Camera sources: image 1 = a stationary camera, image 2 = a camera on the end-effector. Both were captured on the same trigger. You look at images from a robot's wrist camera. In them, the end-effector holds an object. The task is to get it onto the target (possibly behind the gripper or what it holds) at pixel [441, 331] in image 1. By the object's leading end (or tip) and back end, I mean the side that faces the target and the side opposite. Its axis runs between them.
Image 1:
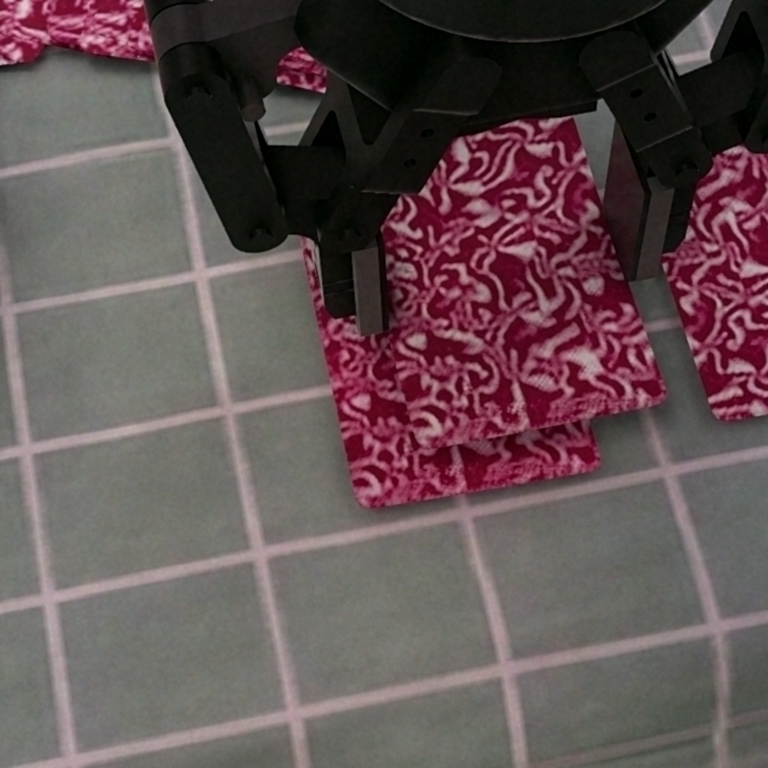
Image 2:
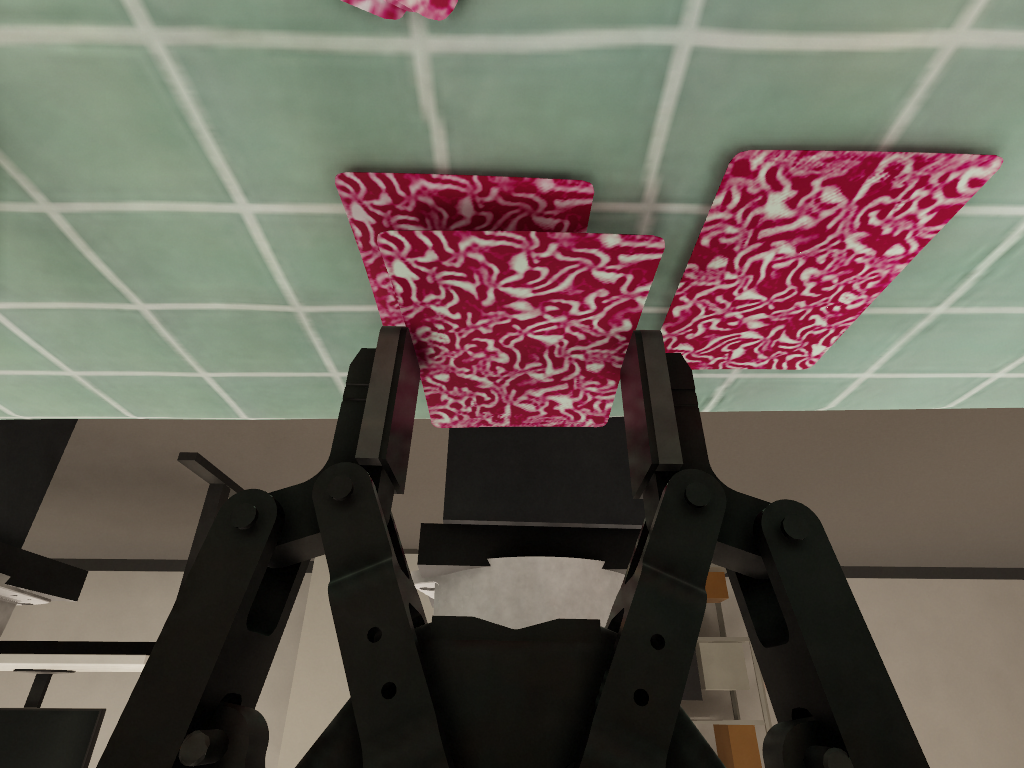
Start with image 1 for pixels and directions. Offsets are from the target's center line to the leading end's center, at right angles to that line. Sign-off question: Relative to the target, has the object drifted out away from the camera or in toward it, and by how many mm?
Out away from the camera, 6.5 mm
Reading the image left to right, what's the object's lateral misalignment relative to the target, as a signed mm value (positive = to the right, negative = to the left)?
+11.7 mm
